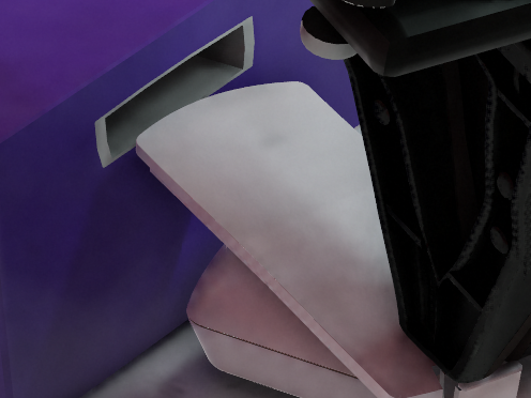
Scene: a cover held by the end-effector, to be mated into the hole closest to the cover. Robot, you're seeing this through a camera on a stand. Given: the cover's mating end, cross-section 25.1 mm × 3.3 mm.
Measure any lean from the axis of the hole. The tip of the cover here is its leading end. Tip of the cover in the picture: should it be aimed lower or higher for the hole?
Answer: lower
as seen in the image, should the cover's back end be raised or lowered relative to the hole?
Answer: it should be raised.
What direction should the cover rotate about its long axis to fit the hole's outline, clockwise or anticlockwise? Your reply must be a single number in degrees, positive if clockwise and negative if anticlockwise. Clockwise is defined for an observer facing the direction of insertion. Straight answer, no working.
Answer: 1
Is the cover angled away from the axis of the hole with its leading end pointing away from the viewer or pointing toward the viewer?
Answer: Away
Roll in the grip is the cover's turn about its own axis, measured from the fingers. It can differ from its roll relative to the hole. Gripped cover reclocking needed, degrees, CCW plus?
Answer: -3°
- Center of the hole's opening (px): (176, 90)
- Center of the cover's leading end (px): (206, 105)
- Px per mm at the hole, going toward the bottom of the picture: 7.9
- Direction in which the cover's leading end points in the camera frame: [-0.49, -0.53, 0.69]
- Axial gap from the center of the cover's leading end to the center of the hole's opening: 5 mm
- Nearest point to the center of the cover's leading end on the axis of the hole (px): (208, 100)
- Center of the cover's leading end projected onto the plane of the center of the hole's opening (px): (174, 95)
